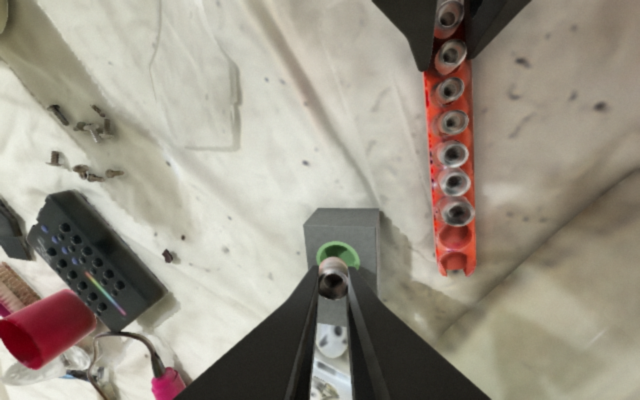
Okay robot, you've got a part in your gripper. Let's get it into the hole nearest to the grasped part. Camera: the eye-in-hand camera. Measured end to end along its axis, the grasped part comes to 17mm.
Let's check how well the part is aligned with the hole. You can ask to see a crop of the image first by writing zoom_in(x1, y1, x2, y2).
zoom_in(270, 200, 370, 300)
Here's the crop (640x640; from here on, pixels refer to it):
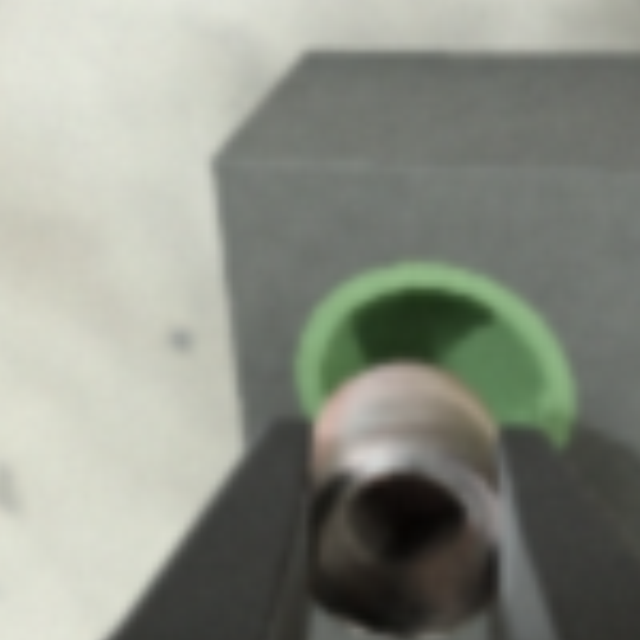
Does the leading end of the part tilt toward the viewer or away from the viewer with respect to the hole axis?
Away
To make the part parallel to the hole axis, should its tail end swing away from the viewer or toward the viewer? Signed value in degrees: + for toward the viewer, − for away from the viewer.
-17
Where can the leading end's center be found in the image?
(405, 452)
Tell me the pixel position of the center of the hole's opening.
(432, 388)
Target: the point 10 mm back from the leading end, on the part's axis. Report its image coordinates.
(407, 504)
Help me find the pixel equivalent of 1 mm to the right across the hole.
12.7
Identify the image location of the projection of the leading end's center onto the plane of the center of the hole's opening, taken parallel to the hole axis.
(432, 386)
